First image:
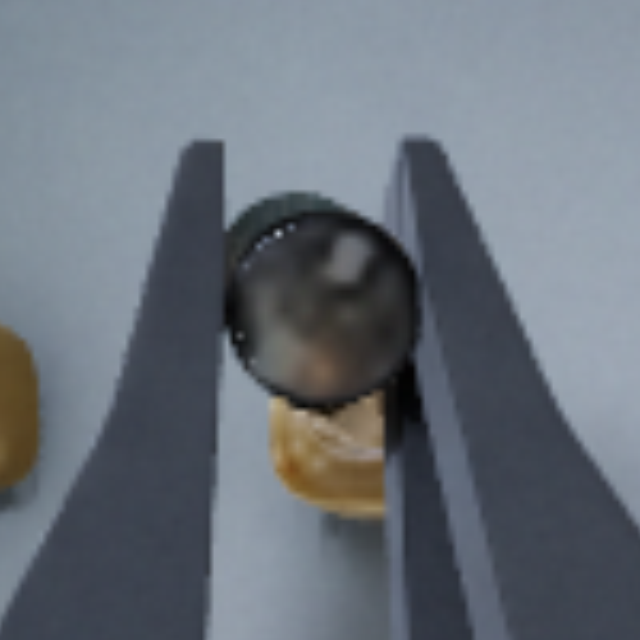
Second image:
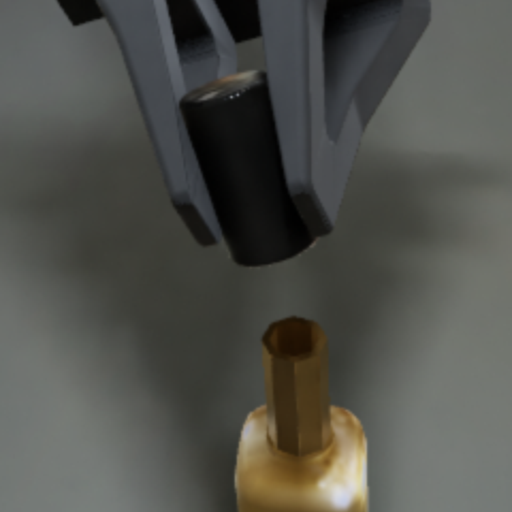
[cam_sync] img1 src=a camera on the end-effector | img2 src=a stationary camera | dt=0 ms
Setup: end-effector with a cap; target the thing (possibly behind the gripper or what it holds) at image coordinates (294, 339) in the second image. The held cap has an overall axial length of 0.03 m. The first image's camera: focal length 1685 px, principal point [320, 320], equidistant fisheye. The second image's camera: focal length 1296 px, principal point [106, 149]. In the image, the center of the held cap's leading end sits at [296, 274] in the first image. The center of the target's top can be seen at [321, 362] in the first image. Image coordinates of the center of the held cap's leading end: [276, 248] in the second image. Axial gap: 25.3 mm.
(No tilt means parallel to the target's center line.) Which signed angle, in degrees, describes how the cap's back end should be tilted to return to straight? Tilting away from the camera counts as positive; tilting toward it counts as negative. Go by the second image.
-20°
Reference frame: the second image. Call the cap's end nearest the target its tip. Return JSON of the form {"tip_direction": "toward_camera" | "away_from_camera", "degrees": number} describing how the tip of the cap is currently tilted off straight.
{"tip_direction": "toward_camera", "degrees": 20}
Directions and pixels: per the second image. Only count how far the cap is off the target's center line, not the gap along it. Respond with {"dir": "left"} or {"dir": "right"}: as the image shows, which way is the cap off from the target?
{"dir": "left"}
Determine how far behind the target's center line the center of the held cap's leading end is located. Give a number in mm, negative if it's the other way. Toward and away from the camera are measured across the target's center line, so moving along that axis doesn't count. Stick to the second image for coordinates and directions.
-3.9
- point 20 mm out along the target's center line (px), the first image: [285, 327]
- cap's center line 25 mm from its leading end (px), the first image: [320, 304]
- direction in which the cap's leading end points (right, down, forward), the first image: [-0.09, -0.12, 0.99]
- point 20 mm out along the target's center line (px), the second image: [289, 256]
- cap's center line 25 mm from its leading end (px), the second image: [230, 111]
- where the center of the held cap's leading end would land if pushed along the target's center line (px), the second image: [283, 355]
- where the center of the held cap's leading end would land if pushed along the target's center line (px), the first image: [340, 325]
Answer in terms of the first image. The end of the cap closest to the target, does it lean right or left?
It leans left.
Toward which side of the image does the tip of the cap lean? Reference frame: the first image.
Left
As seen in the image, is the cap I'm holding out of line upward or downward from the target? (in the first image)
upward
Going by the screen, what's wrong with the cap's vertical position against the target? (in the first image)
It's high
